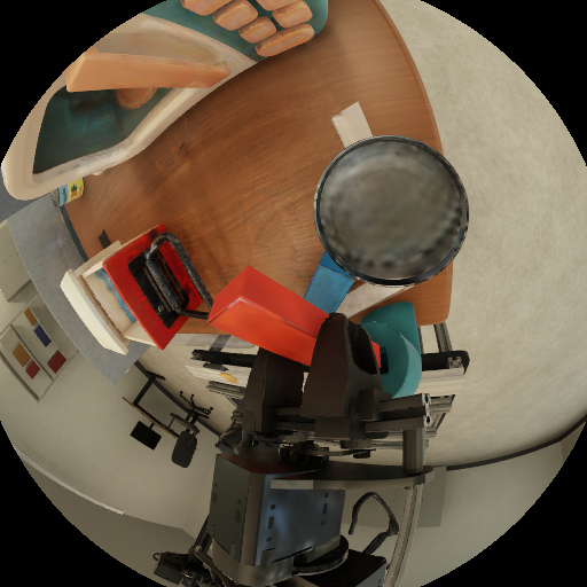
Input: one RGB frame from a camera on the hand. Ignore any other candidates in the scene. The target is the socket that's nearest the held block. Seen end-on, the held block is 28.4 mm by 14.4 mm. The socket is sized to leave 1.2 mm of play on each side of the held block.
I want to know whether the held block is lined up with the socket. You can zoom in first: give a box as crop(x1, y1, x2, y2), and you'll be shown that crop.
crop(160, 190, 410, 440)
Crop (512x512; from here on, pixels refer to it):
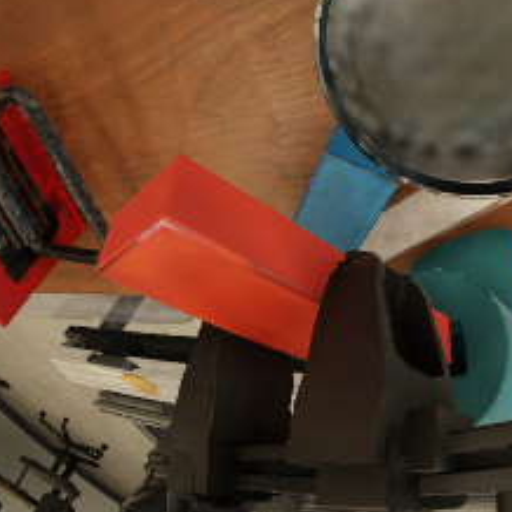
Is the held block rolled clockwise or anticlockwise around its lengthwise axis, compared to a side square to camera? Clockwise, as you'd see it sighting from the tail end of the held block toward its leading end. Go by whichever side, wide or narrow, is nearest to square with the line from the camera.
anticlockwise
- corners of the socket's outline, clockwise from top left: (375, 341), (461, 319), (467, 374), (376, 391)
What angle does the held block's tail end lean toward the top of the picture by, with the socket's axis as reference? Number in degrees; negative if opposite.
1
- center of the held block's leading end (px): (408, 352)
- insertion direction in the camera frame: [0.69, 0.42, 0.59]
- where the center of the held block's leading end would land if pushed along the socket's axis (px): (419, 356)
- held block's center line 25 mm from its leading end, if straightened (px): (362, 333)
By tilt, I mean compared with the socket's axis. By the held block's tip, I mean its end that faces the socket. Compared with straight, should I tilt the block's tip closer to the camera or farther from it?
Farther from the camera.
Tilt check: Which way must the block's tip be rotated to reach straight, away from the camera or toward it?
The tip must be rotated 6° away from the camera.
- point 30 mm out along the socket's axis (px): (365, 336)
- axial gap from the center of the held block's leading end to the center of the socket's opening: 7 mm
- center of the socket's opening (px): (418, 357)
